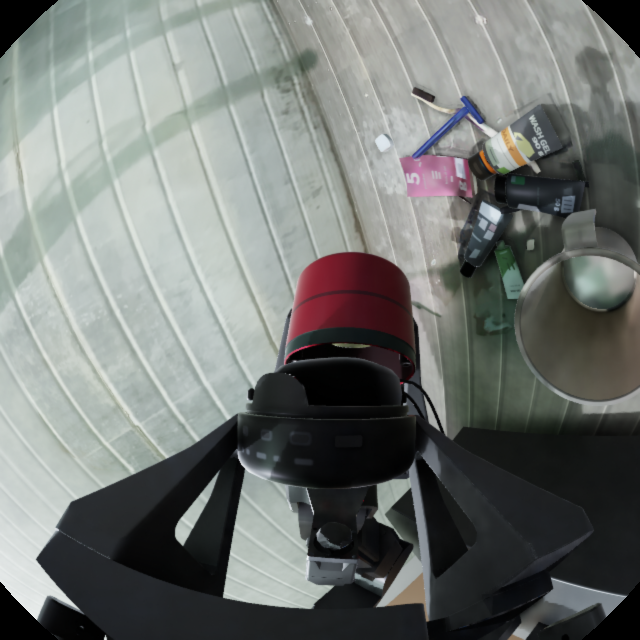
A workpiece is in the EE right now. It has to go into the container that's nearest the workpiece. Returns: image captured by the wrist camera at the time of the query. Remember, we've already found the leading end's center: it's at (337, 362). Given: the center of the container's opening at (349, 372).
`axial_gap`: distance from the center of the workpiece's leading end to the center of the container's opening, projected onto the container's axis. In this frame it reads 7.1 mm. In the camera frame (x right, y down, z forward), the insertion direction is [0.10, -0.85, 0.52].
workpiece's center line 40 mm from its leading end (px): (336, 463)
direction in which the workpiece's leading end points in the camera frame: [0.02, -0.95, 0.30]
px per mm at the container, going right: 2.0
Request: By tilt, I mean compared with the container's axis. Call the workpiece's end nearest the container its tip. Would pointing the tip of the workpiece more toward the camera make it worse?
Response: Yes
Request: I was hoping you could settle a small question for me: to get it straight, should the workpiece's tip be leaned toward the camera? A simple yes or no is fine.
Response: No
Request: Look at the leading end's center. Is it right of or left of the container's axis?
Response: left
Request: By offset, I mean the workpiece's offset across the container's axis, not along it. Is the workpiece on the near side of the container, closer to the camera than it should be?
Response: Yes
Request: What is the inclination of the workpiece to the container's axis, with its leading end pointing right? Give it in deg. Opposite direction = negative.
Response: -3.4
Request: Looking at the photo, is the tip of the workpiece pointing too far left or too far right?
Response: It's pointing too far left.
